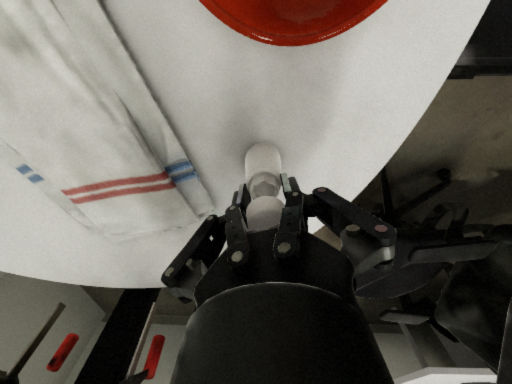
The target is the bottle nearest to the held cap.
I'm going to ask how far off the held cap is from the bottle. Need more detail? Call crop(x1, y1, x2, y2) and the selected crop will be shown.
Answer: crop(210, 160, 310, 260)
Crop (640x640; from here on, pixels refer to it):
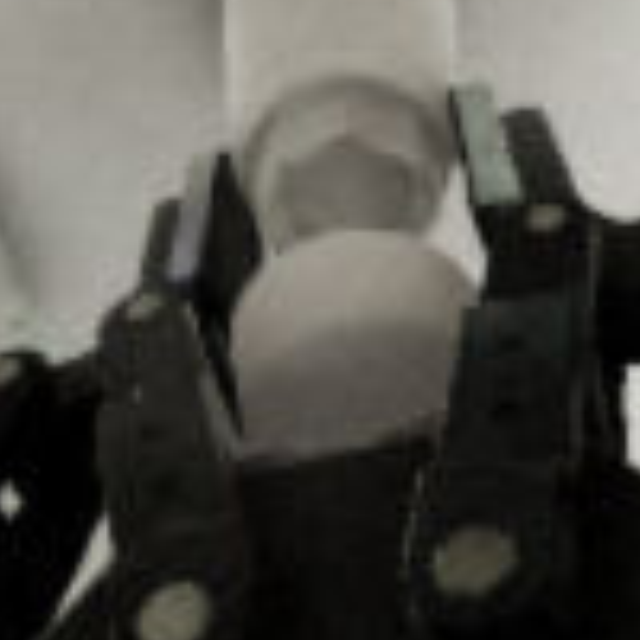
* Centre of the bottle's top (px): (349, 213)
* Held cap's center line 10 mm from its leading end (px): (362, 394)
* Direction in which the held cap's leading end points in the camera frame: [0.00, -0.55, 0.83]
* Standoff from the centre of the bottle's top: 29.3 mm
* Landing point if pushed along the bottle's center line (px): (348, 202)
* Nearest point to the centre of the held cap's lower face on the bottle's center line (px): (359, 351)
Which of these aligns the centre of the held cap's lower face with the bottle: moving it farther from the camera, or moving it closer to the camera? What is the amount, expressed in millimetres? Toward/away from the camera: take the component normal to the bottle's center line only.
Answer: 2.0 mm farther
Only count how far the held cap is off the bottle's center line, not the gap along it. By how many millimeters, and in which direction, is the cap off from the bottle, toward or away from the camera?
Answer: 2.0 mm toward the camera
